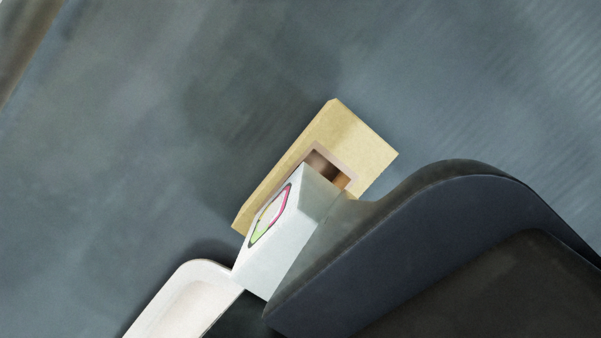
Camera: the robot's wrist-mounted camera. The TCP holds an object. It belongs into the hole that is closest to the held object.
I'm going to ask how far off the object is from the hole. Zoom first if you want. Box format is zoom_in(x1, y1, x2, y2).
zoom_in(250, 140, 420, 310)
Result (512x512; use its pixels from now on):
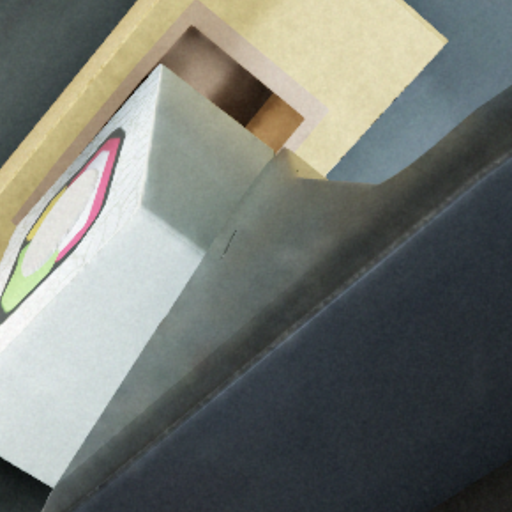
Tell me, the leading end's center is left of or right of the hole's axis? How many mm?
Left, 4.9 mm
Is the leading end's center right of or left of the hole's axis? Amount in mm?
Left, 4.9 mm
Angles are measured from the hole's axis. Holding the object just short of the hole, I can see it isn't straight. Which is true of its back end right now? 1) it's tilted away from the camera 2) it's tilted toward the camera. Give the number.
1
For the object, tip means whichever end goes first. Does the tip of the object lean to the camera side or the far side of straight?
It leans to the camera side, by 10°.
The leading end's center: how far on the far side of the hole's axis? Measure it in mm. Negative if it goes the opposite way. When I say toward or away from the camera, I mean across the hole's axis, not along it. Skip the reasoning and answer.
0.2
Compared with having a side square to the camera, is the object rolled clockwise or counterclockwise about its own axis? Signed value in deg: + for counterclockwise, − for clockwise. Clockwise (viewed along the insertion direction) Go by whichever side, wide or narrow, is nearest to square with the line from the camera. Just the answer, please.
-30
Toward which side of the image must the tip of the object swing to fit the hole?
Left
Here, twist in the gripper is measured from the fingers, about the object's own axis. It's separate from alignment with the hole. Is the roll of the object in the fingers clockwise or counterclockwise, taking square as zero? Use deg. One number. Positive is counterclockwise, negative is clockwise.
0
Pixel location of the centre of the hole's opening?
(168, 166)
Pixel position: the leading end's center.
(139, 189)
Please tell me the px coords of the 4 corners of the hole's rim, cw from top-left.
(189, 22), (307, 120), (148, 297), (31, 211)
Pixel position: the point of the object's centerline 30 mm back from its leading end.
(116, 328)
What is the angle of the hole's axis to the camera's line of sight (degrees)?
20°
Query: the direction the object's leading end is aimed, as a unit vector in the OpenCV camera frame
[0.07, -0.40, 0.91]
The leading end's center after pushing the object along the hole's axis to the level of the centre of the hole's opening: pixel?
(138, 170)
